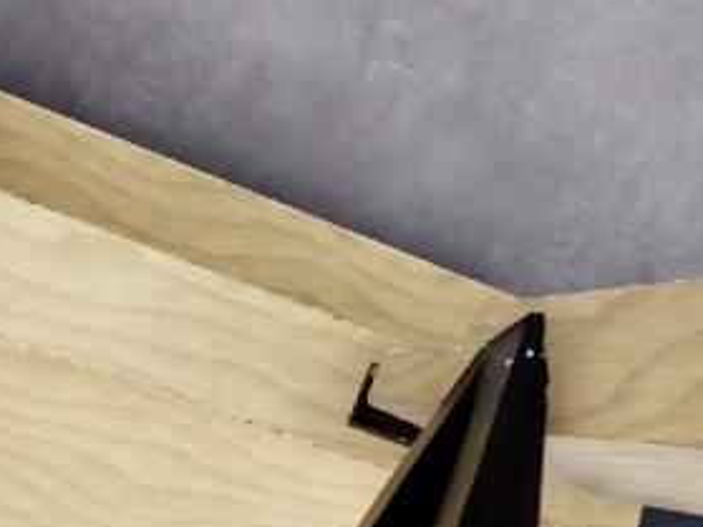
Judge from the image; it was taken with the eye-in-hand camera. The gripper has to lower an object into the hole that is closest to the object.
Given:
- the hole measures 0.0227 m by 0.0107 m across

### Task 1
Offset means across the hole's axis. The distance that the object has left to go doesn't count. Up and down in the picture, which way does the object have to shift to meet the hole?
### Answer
Down
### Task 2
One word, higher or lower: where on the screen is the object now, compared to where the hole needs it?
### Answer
higher
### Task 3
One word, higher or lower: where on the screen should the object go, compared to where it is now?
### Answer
lower
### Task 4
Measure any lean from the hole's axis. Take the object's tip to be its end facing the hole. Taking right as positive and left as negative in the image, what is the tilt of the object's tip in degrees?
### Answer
-16°
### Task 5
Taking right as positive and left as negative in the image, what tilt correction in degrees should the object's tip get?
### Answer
16°
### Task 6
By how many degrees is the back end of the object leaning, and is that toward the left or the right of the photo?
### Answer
16°, toward the right.
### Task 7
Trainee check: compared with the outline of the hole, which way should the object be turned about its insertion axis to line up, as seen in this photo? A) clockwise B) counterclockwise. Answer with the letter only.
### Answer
B
